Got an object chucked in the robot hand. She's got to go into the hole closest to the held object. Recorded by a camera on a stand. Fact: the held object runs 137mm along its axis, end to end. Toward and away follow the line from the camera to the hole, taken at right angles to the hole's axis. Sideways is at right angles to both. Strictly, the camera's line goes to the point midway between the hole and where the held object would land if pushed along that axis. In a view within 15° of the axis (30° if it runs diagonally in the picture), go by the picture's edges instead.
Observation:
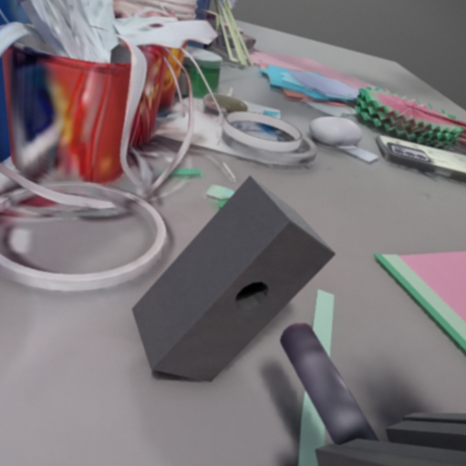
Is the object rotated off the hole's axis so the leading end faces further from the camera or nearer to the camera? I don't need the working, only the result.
Nearer

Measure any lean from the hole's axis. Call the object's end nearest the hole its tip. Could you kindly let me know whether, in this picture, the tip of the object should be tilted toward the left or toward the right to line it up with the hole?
The tip should be tilted toward the left.

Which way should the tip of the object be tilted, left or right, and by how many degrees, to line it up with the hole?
Left, 4.6 degrees

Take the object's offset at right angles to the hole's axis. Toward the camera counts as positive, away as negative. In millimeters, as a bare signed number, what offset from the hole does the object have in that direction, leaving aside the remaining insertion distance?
-3.6

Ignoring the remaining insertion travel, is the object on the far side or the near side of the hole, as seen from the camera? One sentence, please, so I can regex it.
It is on the far side.

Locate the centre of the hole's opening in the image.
(251, 296)

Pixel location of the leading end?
(293, 329)

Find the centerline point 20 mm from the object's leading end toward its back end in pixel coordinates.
(324, 385)

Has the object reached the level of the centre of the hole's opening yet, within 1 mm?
No

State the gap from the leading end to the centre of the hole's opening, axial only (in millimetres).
17.6

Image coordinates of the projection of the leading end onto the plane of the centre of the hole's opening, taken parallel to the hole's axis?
(268, 292)
